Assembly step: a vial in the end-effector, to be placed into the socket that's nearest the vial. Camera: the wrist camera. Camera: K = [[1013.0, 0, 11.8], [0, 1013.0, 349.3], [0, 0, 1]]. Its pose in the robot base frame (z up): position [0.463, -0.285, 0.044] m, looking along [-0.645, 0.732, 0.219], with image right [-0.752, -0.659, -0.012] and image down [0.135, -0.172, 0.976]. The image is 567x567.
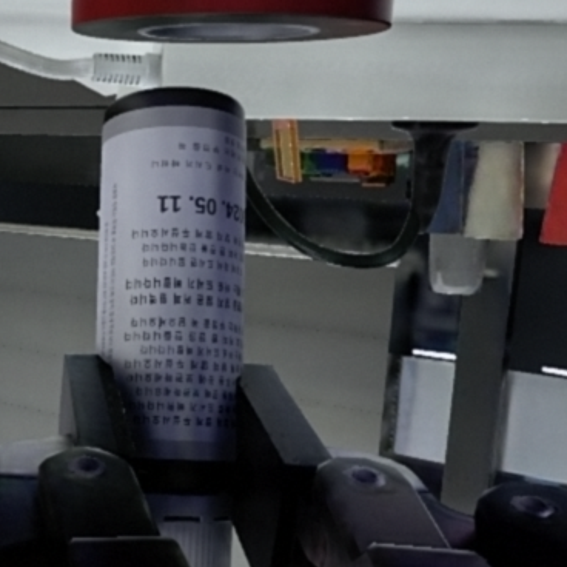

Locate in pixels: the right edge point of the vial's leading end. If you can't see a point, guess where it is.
x=245, y=107
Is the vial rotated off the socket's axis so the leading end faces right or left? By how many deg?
Left, 2°
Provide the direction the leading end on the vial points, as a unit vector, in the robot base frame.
[-0.23, 0.22, -0.95]
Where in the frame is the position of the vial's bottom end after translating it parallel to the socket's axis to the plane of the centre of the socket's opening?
x=177, y=31
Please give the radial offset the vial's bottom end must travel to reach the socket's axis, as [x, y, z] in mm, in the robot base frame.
[-6.4, -5.3, 0.0]
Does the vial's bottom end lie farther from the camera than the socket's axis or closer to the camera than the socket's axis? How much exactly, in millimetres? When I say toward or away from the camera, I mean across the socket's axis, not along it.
Unclear from this view: somewhere between 7.0 mm closer and 6.0 mm farther. I'd look again from closer, or from another side.
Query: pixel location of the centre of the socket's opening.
x=227, y=32
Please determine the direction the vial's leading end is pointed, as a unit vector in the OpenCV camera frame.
[0.04, -0.99, 0.11]
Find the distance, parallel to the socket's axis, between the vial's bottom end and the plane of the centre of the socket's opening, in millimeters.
12.4 mm
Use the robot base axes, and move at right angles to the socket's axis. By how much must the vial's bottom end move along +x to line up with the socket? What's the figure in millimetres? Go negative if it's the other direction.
-6.4
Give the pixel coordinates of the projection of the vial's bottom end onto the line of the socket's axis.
x=222, y=109
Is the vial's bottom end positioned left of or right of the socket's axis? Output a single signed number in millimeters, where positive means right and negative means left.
-8.1
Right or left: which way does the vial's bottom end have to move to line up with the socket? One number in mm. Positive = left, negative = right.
-8.1
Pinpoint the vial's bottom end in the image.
x=174, y=108
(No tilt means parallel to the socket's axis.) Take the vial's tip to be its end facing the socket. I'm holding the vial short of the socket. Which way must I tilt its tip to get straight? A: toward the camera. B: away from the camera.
A
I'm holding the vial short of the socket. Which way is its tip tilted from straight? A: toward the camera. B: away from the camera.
B
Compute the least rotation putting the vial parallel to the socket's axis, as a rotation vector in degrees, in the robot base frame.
[-13, -14, 0]
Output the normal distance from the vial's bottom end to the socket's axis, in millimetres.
8.3 mm
